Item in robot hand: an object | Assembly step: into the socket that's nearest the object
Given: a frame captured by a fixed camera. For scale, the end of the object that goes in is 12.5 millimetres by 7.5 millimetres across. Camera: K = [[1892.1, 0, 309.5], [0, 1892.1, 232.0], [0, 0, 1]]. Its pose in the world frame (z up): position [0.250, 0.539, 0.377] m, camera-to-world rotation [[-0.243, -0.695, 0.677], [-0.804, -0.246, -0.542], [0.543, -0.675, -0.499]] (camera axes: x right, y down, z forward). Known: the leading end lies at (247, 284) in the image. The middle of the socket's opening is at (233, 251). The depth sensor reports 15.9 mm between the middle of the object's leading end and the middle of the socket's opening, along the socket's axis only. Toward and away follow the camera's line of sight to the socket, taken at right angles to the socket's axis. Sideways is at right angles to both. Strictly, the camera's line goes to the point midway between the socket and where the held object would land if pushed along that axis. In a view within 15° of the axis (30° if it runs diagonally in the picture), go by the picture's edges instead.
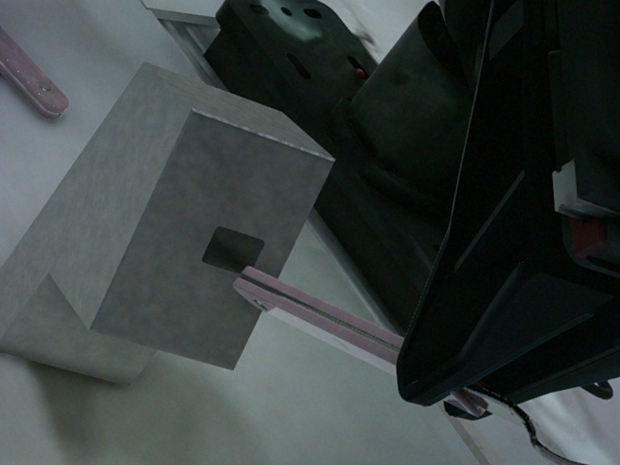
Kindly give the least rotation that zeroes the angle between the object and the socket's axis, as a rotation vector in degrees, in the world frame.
[-1, -12, 0]

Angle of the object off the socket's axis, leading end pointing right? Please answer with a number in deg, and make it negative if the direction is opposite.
-11

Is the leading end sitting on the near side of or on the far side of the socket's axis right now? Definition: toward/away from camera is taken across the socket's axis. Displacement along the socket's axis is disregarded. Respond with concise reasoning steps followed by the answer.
Leading end at (247, 284), socket at (233, 251)
Gap along the axis ≈ 15.9 mm
Pushed straight in, it lands at (227, 261)
Its miss has a component of 4.1 px to the far side
Scale that way ≈ 2.87 px/mm
Offset = 4.1 / 2.87 = 1.4 mm
Answer: far side

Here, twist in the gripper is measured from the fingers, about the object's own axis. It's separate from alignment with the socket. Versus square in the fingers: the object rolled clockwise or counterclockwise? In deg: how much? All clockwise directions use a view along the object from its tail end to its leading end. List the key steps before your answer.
Across its leading end, its midline runs from (240, 294) to (255, 274)
Square in the fingers, that would run from (243, 296) to (252, 272)
So it's rolled about 23° clockwise
Answer: 23 degrees clockwise

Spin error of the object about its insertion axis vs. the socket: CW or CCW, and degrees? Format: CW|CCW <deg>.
CW 21

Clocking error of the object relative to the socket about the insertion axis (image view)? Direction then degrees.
CW 21 deg

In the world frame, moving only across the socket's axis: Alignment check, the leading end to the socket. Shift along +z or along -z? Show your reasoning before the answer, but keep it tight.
Move right ≈ 3.3 mm, along [0.31, -0.45, 0.84]
Move to the far side ≈ -1.4 mm, along [-0.19, -0.89, -0.41]
z: 3.3 × 0.84 + -1.4 × -0.41 = 3.3 mm
Answer: +z

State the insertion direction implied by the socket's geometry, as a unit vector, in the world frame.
[0.93, -0.03, -0.36]

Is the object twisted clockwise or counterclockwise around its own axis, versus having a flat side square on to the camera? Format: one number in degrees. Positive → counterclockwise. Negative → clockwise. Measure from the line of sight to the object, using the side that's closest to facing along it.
-13

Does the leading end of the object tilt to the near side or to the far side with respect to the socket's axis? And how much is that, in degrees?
5 degrees to the far side
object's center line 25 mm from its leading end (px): (289, 304)
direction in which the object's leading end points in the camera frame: [-0.48, -0.20, 0.85]
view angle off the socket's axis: 33 degrees
